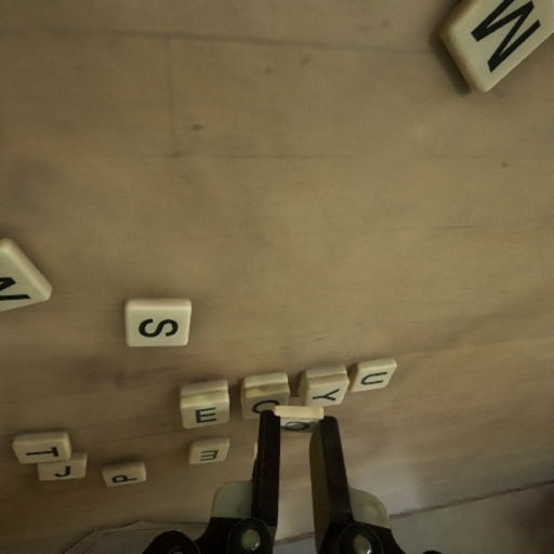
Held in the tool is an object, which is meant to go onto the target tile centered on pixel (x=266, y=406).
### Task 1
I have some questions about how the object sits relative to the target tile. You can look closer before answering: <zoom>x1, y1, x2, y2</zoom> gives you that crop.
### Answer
<zoom>190, 300, 380, 490</zoom>
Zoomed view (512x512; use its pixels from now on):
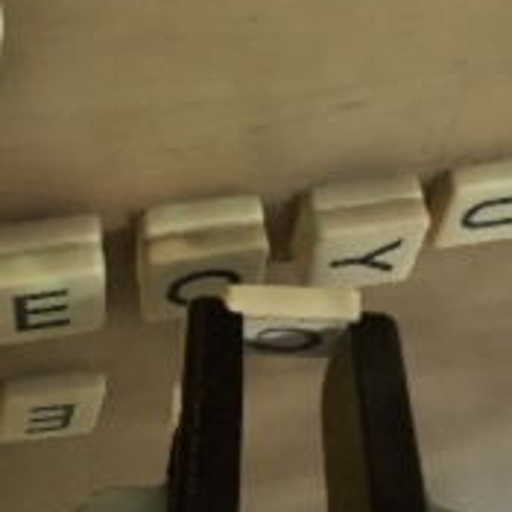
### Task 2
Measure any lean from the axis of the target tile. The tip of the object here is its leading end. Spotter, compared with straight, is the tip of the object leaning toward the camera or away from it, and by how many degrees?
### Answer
Toward the camera, 7°
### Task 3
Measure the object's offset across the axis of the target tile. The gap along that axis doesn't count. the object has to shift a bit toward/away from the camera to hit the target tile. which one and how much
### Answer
away, 6.8 mm
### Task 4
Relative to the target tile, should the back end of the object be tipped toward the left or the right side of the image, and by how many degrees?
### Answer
Toward the right side, 13 degrees
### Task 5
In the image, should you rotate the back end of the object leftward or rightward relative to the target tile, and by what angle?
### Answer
Rightward, 13°
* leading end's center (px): (284, 307)
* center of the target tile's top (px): (205, 286)
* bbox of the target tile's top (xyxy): [142, 246, 272, 325]
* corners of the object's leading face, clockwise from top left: (221, 282), (361, 288), (340, 330), (214, 325)
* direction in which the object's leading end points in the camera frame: [0.02, -0.79, 0.61]
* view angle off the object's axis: 72°
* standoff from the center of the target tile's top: 9.3 mm
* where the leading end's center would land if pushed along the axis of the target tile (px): (269, 249)
